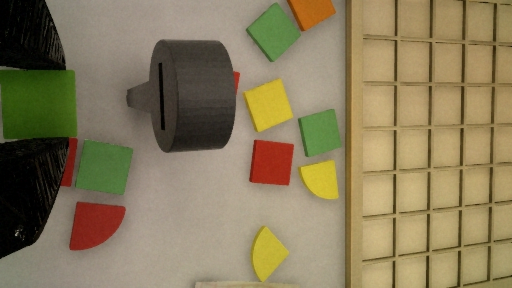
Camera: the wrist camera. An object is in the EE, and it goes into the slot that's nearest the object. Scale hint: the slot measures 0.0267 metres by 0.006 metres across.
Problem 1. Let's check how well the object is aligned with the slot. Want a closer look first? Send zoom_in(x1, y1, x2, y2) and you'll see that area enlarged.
zoom_in(0, 0, 280, 280)
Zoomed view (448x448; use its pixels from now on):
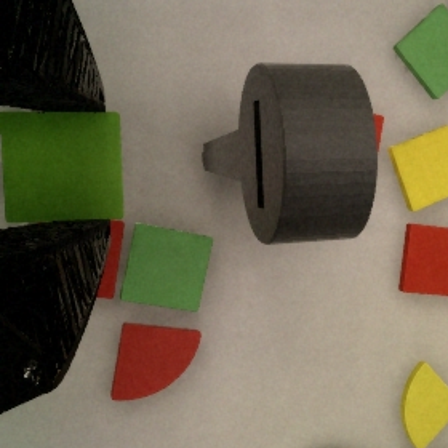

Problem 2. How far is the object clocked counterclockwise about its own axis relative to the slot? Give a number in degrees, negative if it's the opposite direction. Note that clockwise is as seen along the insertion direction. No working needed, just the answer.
-1

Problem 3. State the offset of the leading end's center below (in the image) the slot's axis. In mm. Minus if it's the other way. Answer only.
+1.7

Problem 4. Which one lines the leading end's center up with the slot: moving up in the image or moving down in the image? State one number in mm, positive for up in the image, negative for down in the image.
+1.7

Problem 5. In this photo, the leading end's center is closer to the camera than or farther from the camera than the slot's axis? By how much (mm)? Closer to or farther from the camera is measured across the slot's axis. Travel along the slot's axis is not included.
farther, 1.5 mm

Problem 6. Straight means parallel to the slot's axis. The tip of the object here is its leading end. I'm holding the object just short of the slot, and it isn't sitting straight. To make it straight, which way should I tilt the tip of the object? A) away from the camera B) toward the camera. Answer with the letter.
A
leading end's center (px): (121, 165)
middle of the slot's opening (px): (258, 154)
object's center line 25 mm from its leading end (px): (5, 167)
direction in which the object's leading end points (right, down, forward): [0.95, -0.04, 0.29]
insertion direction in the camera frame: [0.91, -0.06, 0.41]
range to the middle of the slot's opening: 21.5 cm
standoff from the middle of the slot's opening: 32.4 mm
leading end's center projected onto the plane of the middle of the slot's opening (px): (257, 161)
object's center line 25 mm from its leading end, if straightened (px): (4, 169)
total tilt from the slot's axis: 7 degrees
